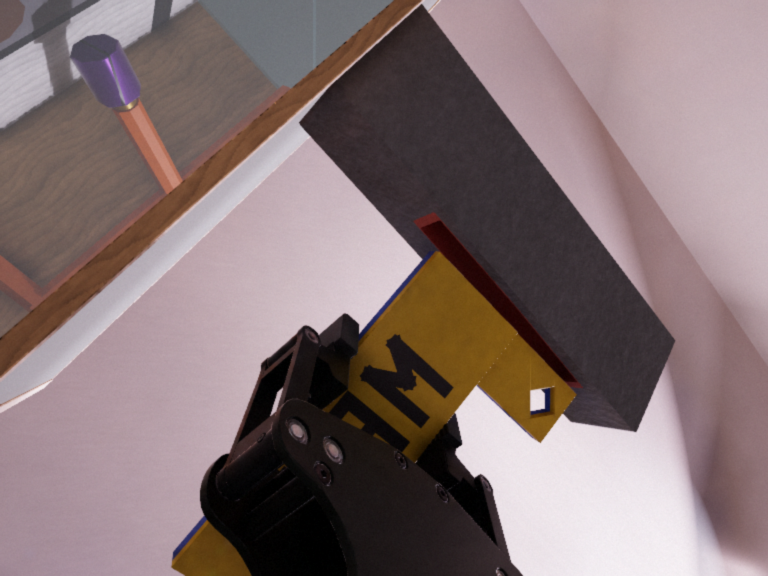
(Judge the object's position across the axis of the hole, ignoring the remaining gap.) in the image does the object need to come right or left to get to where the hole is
left

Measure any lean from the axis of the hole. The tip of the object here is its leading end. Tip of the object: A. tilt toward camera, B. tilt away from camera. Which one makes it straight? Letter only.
B

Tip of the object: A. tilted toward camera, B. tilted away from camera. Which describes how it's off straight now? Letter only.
A

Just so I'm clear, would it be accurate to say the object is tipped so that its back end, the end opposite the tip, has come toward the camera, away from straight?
No

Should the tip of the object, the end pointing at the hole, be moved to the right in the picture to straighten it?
No

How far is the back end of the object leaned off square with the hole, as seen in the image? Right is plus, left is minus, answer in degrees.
-6°
